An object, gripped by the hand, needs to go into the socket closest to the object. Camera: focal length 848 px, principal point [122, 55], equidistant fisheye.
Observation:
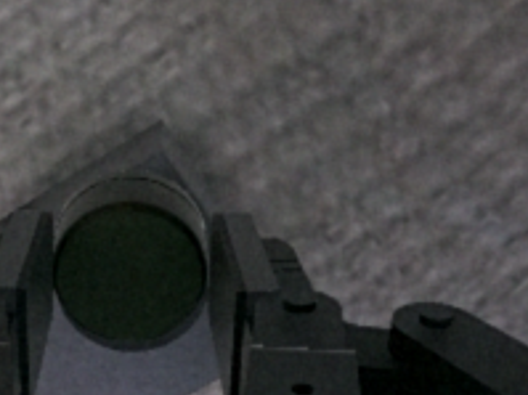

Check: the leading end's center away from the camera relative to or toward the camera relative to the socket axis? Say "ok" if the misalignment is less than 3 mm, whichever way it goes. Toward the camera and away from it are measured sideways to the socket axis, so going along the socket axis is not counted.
toward
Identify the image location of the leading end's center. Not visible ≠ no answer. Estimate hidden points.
[130, 240]
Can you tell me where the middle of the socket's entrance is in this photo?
[131, 288]
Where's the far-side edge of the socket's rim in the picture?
[128, 352]
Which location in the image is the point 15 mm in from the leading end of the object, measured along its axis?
[129, 270]
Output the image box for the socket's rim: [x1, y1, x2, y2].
[56, 218, 207, 352]
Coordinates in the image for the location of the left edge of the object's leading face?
[55, 236]
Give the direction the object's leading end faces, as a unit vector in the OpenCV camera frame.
[0.02, -0.20, 0.98]
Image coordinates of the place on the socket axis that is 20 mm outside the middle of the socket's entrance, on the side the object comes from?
[129, 330]
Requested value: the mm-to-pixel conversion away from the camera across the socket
3.7
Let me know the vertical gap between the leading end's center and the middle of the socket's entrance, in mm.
15.8 mm
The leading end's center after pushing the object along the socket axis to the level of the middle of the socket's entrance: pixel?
[132, 211]
